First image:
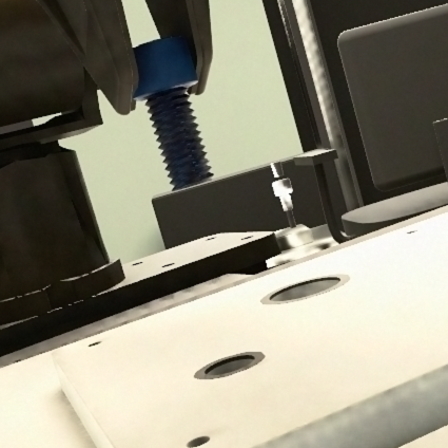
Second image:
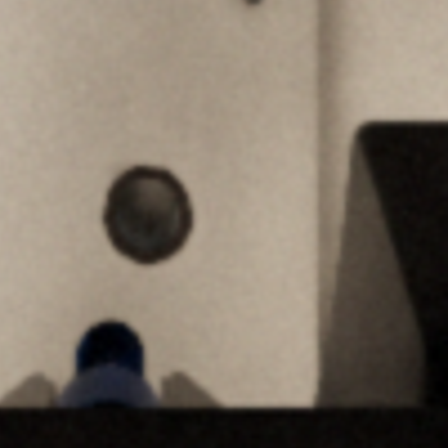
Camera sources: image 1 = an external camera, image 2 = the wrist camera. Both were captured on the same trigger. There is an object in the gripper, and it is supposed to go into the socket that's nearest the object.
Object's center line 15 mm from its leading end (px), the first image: [168, 103]
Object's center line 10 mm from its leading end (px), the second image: [108, 400]
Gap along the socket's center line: 31.6 mm

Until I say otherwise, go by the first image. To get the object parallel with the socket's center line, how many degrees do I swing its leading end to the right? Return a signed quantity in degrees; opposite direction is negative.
-1
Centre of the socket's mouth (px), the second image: [147, 214]
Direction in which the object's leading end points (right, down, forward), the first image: [0.28, 0.95, 0.11]
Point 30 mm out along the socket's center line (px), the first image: [181, 200]
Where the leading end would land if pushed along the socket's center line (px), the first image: [241, 351]

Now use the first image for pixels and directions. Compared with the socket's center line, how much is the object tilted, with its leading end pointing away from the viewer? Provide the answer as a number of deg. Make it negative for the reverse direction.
-1

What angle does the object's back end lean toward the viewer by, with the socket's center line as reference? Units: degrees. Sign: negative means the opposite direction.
-1
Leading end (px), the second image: [109, 358]
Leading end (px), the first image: [193, 185]
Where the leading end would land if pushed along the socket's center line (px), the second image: [115, 260]
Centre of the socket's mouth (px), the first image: [229, 365]

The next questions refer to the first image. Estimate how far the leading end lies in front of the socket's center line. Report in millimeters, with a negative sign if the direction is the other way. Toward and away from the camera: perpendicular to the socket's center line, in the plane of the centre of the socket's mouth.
-6.8

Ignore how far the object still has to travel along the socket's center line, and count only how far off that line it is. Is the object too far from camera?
Yes

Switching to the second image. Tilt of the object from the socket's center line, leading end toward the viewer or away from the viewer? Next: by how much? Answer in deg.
1 degree toward
